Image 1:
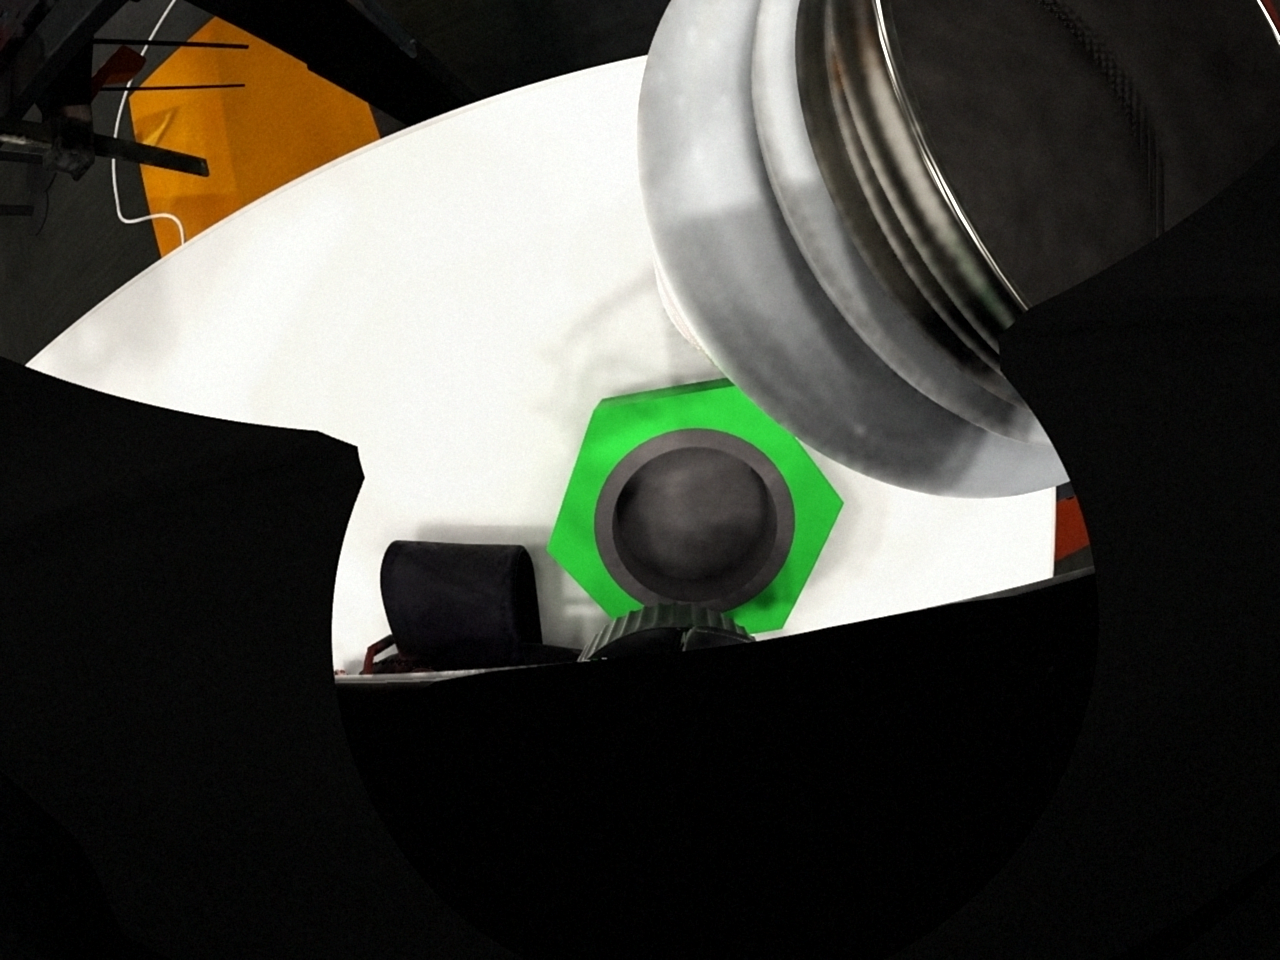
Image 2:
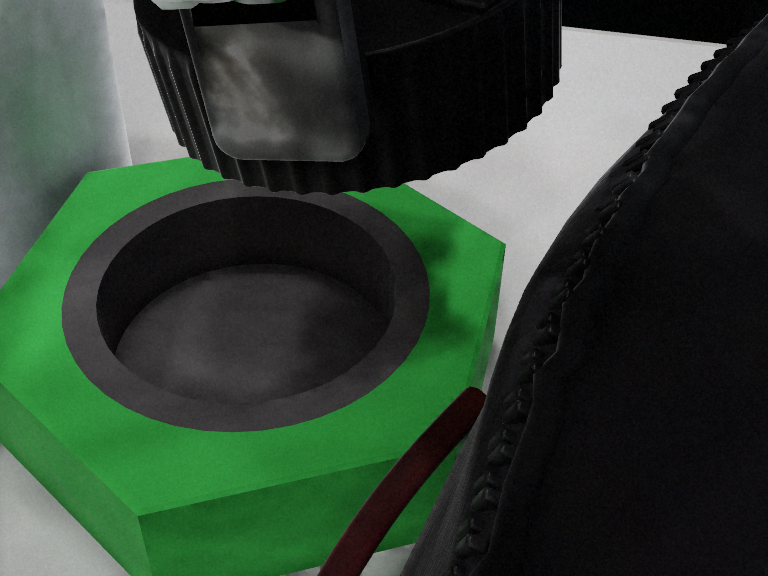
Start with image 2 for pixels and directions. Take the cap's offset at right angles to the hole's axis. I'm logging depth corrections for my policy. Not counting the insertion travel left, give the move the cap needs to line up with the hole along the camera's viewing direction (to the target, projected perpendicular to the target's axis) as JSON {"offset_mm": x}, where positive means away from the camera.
{"offset_mm": 24.2}
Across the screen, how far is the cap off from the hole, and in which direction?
25.1 mm to the right
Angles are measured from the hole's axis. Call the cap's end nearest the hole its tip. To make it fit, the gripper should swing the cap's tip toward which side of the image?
Left
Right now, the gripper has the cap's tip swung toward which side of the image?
Right
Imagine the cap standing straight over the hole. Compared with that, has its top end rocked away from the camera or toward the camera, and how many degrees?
Away from the camera, 3.4 degrees.
